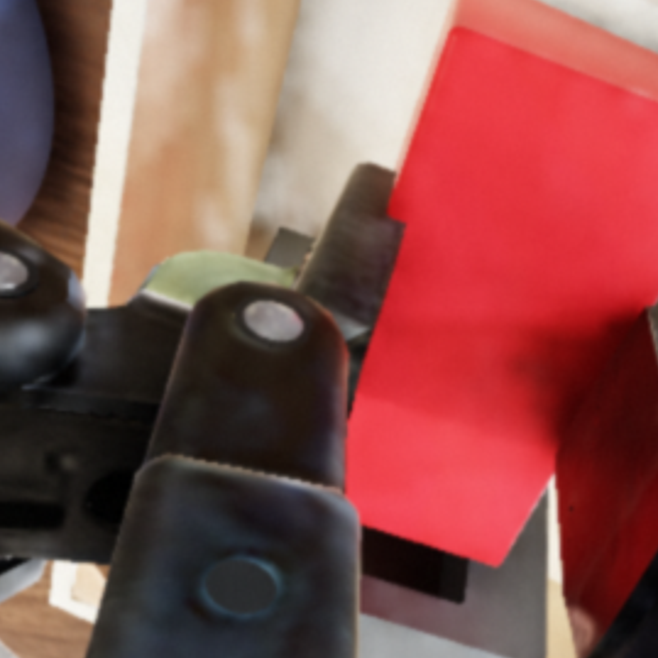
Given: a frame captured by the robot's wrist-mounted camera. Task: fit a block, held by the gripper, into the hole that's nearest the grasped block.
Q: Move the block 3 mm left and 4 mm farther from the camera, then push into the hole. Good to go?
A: No. That move goes the wrong way. Shift the block 3 mm left and 4 mm closer to the camera. Then push it straight in.

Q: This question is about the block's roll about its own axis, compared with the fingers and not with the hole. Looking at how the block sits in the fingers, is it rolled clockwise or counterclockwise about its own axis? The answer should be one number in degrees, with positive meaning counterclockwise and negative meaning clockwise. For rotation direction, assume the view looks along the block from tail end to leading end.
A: +1

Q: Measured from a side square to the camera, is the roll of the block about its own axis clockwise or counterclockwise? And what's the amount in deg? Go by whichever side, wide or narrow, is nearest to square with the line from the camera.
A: Counterclockwise, 10 deg
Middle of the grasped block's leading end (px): (405, 467)
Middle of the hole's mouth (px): (368, 493)
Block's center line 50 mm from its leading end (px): (558, 127)
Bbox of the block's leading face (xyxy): [286, 377, 504, 571]
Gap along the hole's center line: 4 mm
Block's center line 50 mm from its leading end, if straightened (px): (551, 125)
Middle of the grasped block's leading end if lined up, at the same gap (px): (376, 474)
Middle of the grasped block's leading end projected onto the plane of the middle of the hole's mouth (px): (397, 486)
